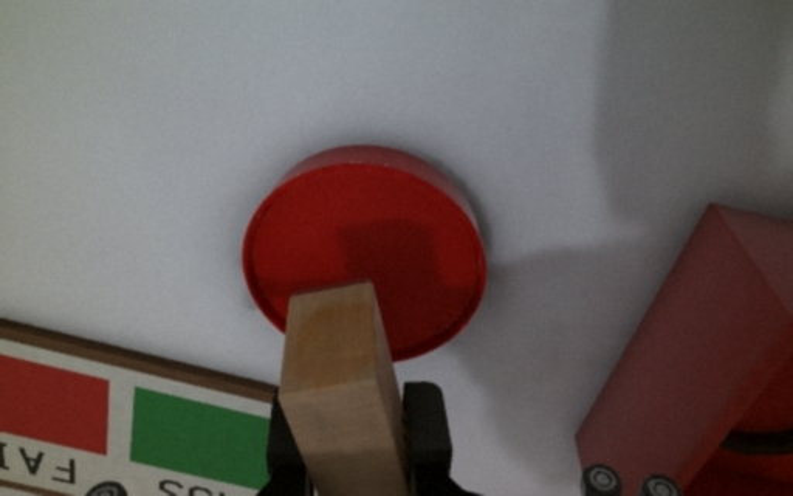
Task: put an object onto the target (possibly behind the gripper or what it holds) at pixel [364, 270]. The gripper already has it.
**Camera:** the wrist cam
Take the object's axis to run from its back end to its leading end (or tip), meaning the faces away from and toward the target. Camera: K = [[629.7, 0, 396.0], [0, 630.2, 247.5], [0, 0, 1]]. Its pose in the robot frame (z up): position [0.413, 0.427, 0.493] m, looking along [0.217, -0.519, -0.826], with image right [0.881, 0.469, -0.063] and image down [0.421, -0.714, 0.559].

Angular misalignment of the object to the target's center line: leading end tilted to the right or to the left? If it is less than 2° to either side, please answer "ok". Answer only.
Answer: left

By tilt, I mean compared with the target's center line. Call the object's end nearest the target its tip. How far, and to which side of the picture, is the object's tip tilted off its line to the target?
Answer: 7° to the left

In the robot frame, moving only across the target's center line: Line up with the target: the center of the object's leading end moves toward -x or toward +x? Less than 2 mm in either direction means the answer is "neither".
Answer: -x

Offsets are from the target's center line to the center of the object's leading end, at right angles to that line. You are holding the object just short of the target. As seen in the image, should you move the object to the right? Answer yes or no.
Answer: No

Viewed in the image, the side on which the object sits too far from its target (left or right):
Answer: Right

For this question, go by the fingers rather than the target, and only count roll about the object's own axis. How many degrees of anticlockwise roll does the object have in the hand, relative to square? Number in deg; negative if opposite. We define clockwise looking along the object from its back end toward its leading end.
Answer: 13

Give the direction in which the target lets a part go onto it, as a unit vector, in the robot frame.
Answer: [0.00, 0.00, -1.00]

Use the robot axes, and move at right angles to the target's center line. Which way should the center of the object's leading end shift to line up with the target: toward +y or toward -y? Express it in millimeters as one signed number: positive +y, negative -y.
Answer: 3.7

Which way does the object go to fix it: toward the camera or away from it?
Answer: Toward the camera, 4.4 mm.

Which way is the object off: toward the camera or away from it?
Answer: Away from the camera, 4.4 mm.

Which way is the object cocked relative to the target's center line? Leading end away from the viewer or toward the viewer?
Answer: away

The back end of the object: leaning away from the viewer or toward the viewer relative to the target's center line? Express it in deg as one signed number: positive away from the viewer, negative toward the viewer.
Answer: -2

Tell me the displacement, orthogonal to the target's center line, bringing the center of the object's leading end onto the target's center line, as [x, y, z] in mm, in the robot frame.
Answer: [-2.7, 3.7, 0.0]

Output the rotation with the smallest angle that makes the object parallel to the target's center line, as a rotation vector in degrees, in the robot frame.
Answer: [4, -6, 0]

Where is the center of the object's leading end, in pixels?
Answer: (354, 361)

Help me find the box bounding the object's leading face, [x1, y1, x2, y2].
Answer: [293, 276, 405, 431]

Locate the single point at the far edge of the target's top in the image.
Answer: (350, 353)

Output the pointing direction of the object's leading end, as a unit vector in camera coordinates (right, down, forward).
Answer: [-0.07, -0.55, 0.83]

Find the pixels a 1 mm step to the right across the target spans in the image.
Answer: 3.9

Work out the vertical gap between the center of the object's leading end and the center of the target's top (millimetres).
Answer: 27.9

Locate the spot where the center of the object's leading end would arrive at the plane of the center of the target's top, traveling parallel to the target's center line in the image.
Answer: (367, 284)

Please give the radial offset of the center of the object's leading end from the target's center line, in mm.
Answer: 4.6
